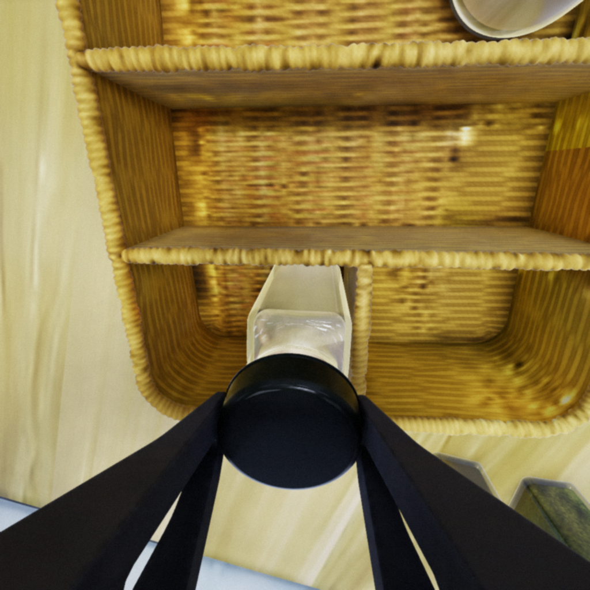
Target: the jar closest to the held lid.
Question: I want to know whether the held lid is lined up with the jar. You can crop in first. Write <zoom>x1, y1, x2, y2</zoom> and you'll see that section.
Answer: <zoom>160, 290, 380, 510</zoom>
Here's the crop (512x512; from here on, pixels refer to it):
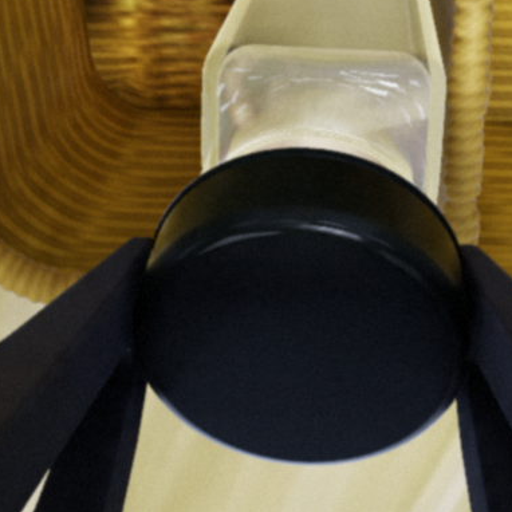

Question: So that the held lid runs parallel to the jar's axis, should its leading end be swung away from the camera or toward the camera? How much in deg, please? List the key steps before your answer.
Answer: If it were straight, the held lid would be seen about 39° from end-on
It's seen about 43° from end-on
Its rear end leans 43 - 39 = 4° away from the camera, so its leading end points toward the camera
So: away, 4°
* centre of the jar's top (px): (312, 234)
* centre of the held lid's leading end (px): (306, 277)
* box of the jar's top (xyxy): [189, 123, 436, 332]
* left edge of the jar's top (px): (188, 219)
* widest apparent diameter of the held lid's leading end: 314 px
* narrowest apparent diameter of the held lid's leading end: 241 px
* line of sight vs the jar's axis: 36°
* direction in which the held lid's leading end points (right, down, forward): [0.07, -0.41, 0.91]
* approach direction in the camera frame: [0.06, -0.34, 0.94]
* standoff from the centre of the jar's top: 9.6 mm
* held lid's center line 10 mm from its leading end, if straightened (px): (300, 329)
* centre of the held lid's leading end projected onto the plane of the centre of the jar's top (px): (311, 235)
